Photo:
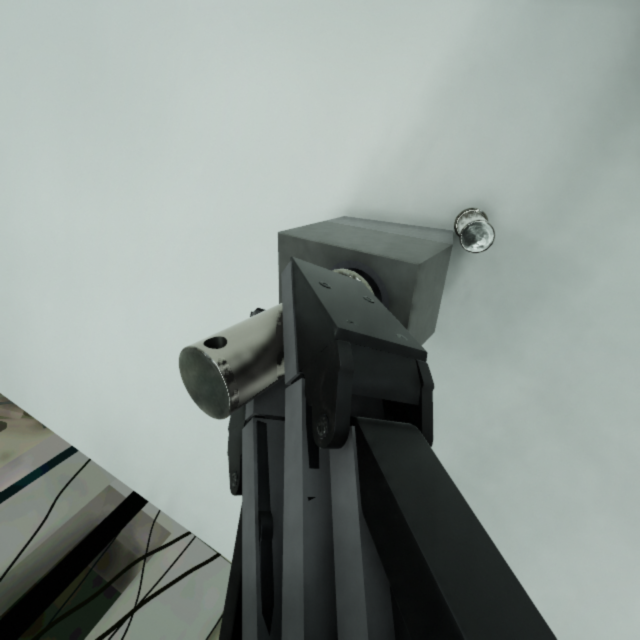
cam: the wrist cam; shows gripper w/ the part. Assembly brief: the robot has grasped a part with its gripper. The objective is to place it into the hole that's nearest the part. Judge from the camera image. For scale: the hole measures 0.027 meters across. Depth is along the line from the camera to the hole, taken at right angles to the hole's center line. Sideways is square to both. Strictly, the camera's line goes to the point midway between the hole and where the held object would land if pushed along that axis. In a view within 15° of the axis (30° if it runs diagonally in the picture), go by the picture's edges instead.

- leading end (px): (347, 301)
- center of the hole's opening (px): (353, 298)
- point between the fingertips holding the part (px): (304, 305)
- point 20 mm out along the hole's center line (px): (326, 314)
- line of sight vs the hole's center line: 37°
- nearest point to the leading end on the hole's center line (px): (330, 312)
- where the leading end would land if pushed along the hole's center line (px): (370, 288)
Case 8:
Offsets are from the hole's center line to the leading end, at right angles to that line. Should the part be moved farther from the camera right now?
Yes
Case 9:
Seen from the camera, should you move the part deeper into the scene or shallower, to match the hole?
Deeper
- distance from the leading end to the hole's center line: 9.7 mm
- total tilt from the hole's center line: 0°
